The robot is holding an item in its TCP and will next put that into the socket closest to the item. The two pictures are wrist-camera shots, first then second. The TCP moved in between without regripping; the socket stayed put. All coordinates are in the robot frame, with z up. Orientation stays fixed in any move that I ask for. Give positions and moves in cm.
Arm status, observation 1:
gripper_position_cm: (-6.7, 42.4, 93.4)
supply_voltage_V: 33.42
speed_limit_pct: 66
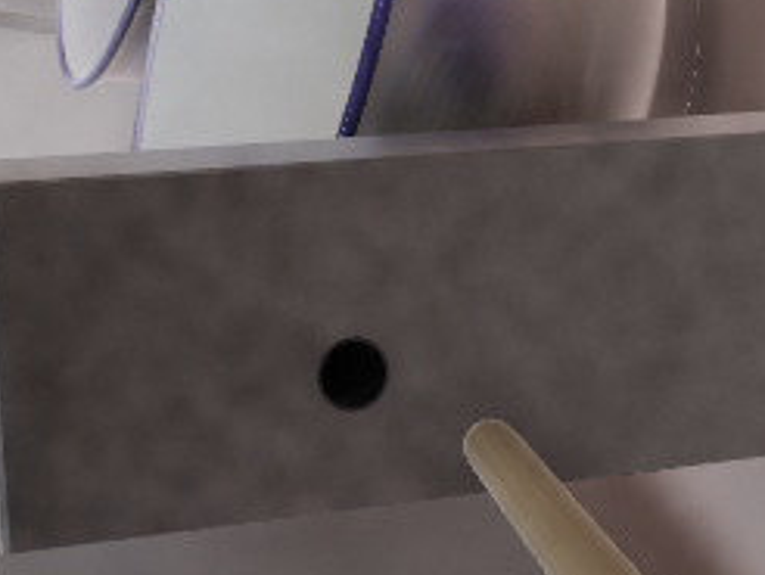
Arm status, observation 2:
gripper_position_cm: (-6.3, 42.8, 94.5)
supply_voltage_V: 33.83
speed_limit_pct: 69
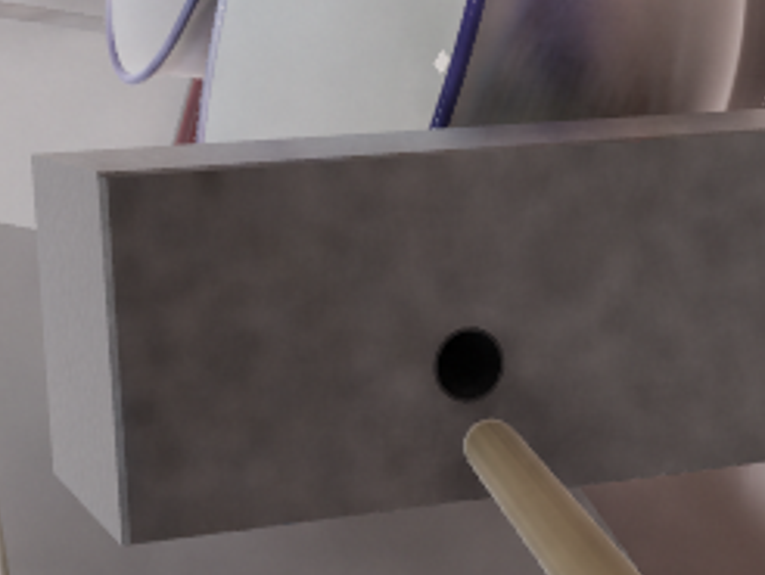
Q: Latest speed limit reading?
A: 69%
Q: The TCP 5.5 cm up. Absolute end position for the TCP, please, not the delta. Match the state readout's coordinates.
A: (-6.3, 42.8, 100.0)
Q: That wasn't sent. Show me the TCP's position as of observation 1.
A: (-6.7, 42.4, 93.4)
